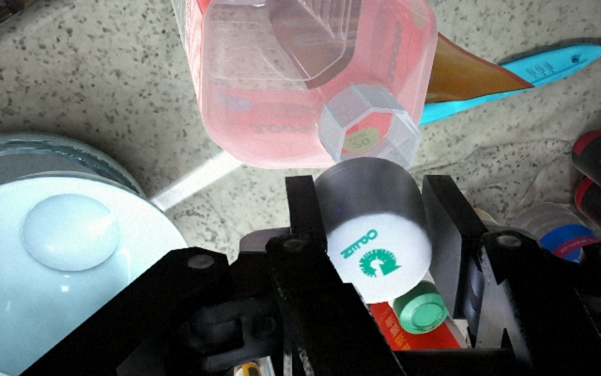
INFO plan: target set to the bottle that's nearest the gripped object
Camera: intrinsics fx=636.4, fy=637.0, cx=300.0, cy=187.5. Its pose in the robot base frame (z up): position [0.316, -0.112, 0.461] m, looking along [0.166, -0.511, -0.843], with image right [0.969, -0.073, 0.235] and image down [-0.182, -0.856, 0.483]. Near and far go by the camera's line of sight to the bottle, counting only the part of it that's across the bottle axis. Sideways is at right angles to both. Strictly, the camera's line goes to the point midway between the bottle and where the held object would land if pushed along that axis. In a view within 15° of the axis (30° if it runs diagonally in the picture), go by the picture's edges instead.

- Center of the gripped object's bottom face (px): (362, 207)
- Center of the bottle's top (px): (378, 148)
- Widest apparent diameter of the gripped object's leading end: 118 px
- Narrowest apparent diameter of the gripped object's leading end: 96 px
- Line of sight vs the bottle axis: 33 deg
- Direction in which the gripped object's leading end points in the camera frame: [-0.05, -0.53, 0.85]
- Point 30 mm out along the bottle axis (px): (417, 199)
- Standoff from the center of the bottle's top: 16.4 mm
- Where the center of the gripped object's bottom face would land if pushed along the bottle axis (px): (344, 179)
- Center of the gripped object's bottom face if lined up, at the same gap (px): (398, 174)
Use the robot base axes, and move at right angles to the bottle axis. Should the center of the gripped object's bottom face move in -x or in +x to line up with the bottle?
+x
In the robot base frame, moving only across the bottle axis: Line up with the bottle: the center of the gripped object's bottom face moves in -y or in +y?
+y
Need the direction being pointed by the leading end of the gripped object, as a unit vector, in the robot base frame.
[0.19, 0.03, -0.98]
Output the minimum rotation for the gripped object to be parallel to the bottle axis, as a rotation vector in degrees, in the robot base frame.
[-2, 11, 0]
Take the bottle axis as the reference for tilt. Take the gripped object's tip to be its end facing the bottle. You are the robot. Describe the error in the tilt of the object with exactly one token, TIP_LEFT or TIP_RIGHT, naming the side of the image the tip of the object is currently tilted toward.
TIP_RIGHT
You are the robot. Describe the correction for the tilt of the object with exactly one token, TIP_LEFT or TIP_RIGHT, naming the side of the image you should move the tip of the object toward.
TIP_LEFT
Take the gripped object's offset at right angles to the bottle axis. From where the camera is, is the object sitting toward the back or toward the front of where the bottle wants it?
back
